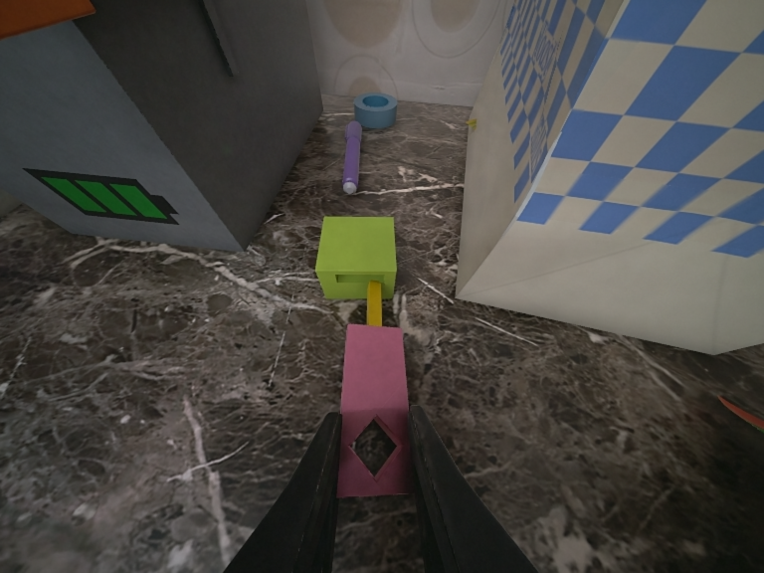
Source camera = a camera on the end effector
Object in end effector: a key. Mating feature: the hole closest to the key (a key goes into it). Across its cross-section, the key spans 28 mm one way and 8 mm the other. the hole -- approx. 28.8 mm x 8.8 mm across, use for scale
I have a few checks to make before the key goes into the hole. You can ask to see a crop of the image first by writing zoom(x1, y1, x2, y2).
zoom(210, 210, 520, 520)
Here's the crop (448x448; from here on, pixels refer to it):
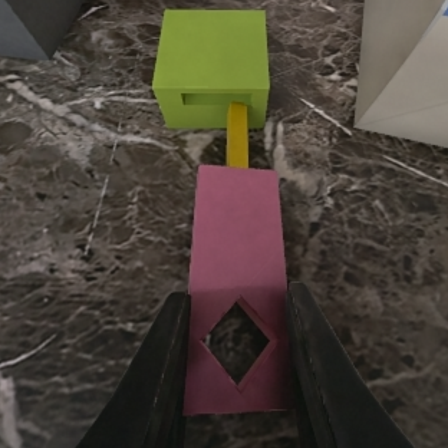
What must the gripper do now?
Tilt the key's tail end 5.8° away from the viewer, pivoting on its leading end. Turn it 11.1° anticlockwise, as seen from its tail end. Move the key 8 mm to the left and 2 mm toward the viewer. Then push it straight in.
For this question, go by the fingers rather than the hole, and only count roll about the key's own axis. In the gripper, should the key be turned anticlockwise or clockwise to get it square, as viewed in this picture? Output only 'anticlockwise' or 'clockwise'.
anticlockwise
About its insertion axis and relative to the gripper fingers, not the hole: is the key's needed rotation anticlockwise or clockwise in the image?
anticlockwise
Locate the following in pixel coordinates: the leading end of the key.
[236, 104]
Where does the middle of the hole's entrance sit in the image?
[217, 99]
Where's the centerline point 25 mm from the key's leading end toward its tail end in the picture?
[237, 157]
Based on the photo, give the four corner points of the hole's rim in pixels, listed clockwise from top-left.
[180, 93], [252, 93], [252, 105], [183, 105]
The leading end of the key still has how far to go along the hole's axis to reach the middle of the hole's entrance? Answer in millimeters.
1 mm
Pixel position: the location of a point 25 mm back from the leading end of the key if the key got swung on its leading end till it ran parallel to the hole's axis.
[236, 160]
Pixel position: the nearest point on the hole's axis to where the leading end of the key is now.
[217, 101]
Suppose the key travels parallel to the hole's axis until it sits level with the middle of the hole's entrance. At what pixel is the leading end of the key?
[236, 103]
